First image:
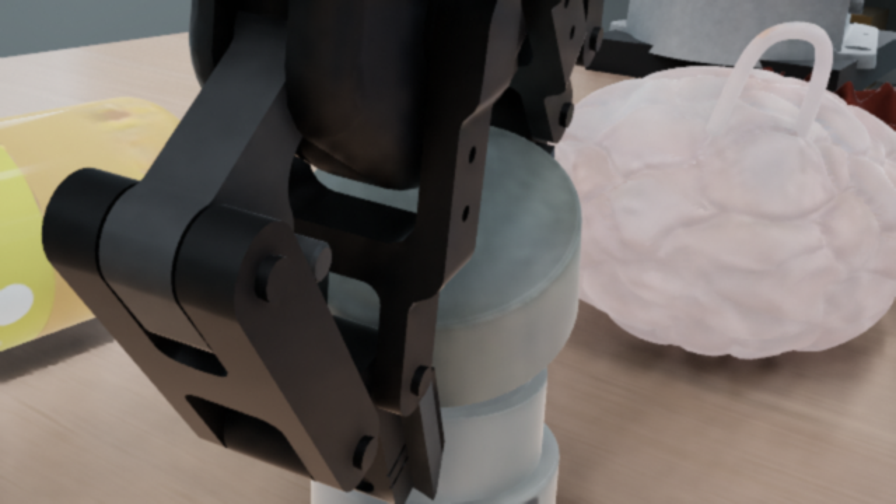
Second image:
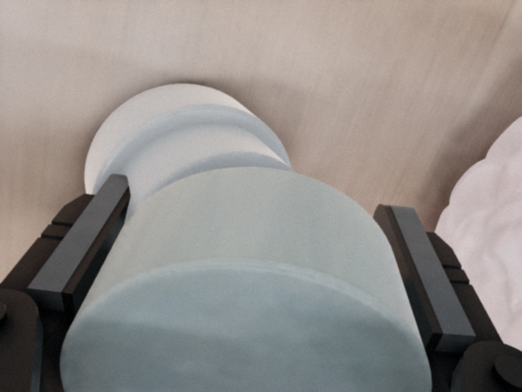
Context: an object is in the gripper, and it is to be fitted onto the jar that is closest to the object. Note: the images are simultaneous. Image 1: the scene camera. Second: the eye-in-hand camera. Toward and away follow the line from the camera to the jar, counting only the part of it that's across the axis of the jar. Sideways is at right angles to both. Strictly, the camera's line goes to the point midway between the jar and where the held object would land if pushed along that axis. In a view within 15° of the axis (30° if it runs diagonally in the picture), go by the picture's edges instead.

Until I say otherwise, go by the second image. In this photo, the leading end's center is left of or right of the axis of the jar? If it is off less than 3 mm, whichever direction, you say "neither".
neither
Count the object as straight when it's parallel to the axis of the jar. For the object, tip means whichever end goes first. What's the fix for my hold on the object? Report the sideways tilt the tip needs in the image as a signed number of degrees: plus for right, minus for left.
-25°
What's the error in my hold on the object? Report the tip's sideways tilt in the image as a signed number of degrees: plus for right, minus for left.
25°
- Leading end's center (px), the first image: (442, 296)
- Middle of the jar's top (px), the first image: (438, 363)
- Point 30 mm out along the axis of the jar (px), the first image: (443, 222)
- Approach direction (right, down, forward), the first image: [-0.04, 0.93, 0.36]
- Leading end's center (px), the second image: (253, 290)
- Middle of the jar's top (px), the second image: (226, 247)
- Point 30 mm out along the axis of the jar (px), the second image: (288, 349)
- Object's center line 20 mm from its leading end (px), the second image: (244, 385)
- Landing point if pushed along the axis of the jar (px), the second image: (227, 247)
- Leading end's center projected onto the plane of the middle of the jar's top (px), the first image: (439, 362)
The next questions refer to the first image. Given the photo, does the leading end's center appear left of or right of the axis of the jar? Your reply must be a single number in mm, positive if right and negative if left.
0.3
